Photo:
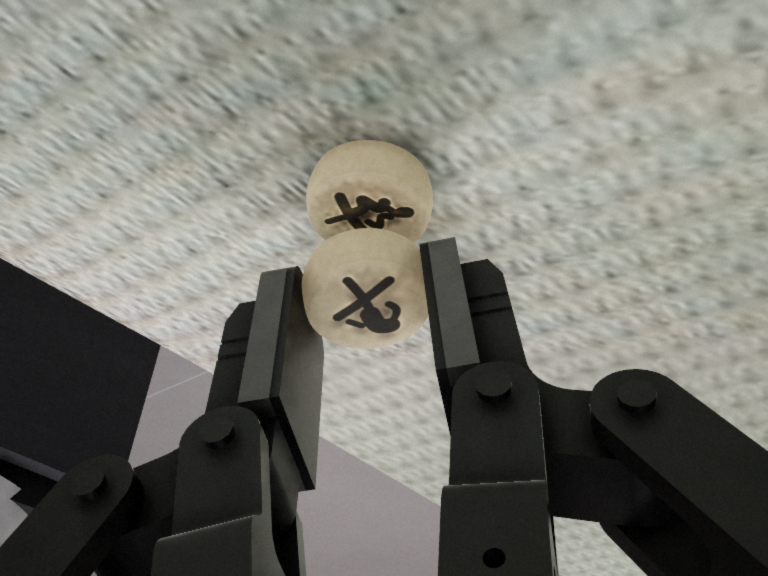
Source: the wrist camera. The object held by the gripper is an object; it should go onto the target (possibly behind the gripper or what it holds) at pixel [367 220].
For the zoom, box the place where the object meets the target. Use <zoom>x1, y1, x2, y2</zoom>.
<zoom>260, 140, 530, 410</zoom>
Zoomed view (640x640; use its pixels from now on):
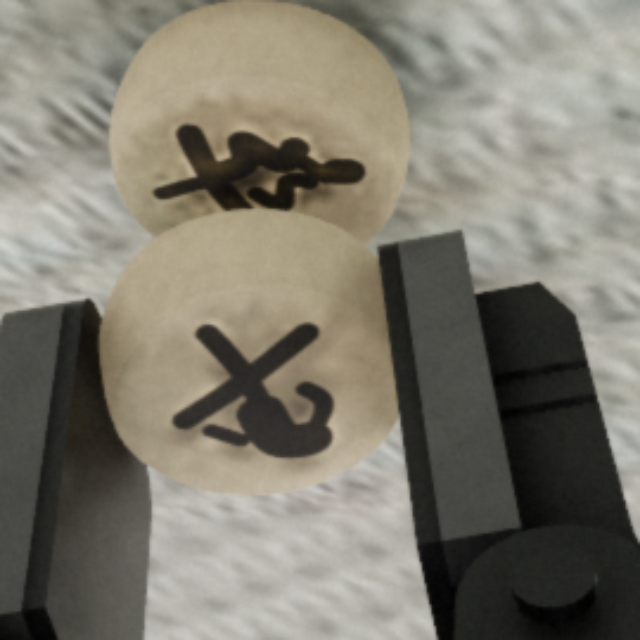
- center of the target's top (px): (254, 189)
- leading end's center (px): (251, 309)
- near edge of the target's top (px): (265, 87)
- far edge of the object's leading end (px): (242, 408)
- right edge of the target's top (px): (398, 205)
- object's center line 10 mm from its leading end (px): (256, 398)
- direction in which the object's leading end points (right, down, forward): [-0.06, -0.71, 0.70]
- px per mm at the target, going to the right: 12.1
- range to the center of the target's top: 16.0 cm
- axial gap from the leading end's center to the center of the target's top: 8.0 mm
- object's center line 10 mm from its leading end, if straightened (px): (240, 408)
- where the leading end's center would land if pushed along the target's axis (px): (259, 236)
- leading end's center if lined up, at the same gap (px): (246, 264)

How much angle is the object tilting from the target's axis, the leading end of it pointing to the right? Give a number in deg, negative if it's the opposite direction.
-7

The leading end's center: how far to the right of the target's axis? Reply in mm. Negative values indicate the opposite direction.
0.8

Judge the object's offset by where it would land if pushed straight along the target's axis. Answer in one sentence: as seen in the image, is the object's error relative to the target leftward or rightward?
Its error is rightward.

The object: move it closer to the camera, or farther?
Closer

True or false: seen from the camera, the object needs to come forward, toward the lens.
True

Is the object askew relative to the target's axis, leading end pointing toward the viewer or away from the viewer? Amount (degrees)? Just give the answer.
away, 8 deg
